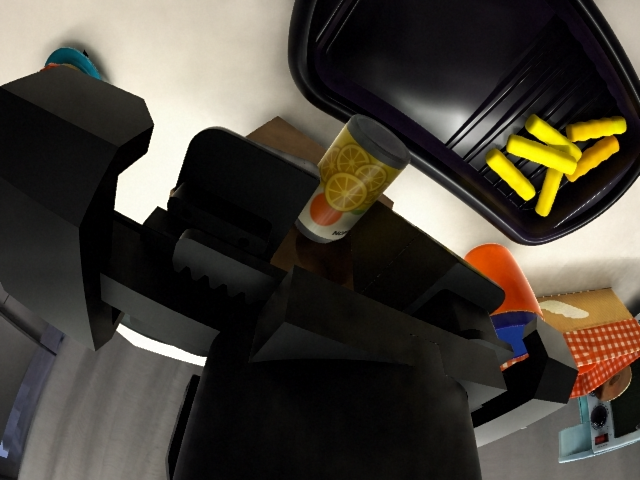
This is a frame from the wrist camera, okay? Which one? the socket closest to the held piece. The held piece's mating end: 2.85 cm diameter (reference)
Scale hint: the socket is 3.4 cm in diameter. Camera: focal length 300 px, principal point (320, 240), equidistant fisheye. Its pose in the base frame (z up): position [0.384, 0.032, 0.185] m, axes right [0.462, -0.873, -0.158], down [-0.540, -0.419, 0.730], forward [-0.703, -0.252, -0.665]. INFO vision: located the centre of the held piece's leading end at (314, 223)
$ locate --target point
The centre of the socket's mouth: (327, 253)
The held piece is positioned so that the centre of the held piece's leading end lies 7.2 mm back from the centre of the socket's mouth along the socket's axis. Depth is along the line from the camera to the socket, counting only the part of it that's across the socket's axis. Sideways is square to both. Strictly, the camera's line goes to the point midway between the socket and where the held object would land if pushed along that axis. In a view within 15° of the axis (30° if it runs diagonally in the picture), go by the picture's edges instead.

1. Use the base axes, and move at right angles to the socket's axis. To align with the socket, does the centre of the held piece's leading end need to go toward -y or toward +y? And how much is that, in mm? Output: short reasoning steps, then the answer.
Move to the right ≈ 14.1 mm, along [-0.02, -0.93, 0.37]
Move away from the viewer ≈ -1.8 mm, along [-0.01, -0.37, -0.93]
y: 14.1 × -0.93 + -1.8 × -0.37 = -12.4 mm
Answer: -y, 12.4 mm
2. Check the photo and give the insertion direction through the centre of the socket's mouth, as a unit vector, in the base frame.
[-1.00, 0.02, 0.00]
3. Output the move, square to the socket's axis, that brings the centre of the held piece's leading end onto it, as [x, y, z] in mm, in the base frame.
[-0.3, -12.4, 6.9]
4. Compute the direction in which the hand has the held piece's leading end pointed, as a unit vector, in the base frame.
[-1.00, 0.03, 0.09]
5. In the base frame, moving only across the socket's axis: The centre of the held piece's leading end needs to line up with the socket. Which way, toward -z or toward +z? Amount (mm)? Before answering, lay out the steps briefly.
Move to the right ≈ 14.1 mm, along [-0.02, -0.93, 0.37]
Move away from the viewer ≈ -1.8 mm, along [-0.01, -0.37, -0.93]
z: 14.1 × 0.37 + -1.8 × -0.93 = 6.9 mm
Answer: +z, 6.9 mm
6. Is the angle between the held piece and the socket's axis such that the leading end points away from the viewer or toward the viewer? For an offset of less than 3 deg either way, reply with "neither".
toward
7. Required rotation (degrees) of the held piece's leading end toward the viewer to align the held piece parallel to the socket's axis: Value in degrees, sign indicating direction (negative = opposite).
-5
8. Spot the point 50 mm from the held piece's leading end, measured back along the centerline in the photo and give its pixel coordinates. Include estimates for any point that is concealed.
(379, 141)
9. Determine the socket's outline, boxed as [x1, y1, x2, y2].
[295, 224, 356, 285]
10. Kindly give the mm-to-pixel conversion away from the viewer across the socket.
1.5
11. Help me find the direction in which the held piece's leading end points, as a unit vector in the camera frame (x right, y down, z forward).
[-0.50, 0.59, 0.63]
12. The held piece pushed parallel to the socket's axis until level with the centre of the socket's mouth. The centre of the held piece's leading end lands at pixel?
(307, 231)
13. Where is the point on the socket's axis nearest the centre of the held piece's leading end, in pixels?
(335, 245)
